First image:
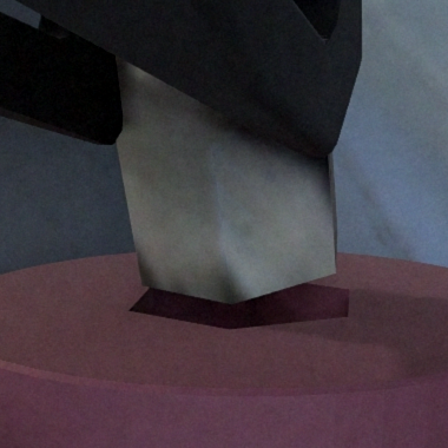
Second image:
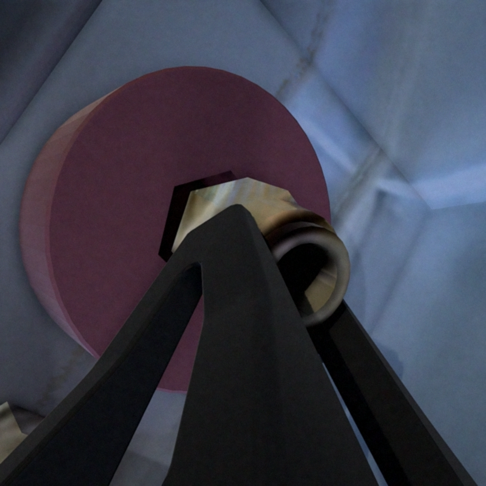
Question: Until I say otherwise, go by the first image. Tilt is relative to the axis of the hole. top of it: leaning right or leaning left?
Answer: left
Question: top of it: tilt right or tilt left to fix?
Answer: right
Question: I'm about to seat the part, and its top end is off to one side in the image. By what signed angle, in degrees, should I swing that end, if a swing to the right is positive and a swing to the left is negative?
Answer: 7°
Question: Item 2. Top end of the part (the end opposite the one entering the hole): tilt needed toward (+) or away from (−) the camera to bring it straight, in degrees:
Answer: -12°
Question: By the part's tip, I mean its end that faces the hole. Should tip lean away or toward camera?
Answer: toward
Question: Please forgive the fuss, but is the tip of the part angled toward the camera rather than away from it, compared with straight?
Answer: No
